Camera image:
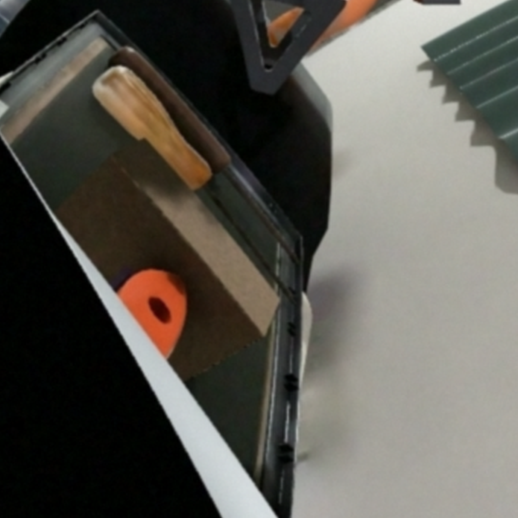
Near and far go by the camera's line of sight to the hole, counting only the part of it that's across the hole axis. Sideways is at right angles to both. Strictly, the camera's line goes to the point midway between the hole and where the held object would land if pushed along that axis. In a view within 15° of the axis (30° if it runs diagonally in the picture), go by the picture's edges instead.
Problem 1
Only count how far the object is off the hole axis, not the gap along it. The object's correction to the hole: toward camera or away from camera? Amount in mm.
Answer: Away from camera, 15.3 mm.
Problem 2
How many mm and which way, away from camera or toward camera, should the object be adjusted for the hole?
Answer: 15.3 mm away from the camera.
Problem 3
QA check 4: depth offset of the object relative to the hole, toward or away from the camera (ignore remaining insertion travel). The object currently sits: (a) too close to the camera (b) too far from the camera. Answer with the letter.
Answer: a
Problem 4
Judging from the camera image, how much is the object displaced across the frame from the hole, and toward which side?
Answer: 3.1 mm toward the right
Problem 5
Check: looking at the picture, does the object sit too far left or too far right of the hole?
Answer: Too far right
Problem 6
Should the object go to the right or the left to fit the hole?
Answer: It should go to the left.
